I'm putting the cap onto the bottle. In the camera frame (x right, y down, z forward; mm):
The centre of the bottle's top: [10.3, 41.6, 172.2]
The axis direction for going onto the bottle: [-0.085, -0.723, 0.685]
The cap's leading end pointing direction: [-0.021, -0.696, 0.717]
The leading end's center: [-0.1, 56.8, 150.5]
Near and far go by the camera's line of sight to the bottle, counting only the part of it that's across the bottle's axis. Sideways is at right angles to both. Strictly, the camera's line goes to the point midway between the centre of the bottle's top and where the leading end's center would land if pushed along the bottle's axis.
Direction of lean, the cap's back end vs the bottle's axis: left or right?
Left

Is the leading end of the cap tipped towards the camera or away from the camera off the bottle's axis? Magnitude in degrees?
Away, 3°

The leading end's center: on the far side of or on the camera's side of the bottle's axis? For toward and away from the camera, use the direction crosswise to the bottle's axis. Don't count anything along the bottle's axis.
Camera's side

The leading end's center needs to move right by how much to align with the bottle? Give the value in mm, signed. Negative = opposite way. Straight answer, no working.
12.1
